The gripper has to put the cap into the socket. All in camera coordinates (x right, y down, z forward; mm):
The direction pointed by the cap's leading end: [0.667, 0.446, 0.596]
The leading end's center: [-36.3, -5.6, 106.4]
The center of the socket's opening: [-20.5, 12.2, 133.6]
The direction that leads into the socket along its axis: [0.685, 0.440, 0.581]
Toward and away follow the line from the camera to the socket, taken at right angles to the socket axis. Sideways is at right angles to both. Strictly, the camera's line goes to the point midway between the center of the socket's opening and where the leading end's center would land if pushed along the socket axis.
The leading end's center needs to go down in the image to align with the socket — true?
Yes
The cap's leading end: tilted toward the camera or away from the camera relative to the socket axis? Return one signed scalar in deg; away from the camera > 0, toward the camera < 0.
1
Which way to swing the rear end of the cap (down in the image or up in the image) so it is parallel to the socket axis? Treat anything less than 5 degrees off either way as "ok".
ok
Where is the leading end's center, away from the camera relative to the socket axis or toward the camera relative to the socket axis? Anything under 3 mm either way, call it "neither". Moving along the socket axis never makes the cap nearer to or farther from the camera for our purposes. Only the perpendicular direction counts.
Toward
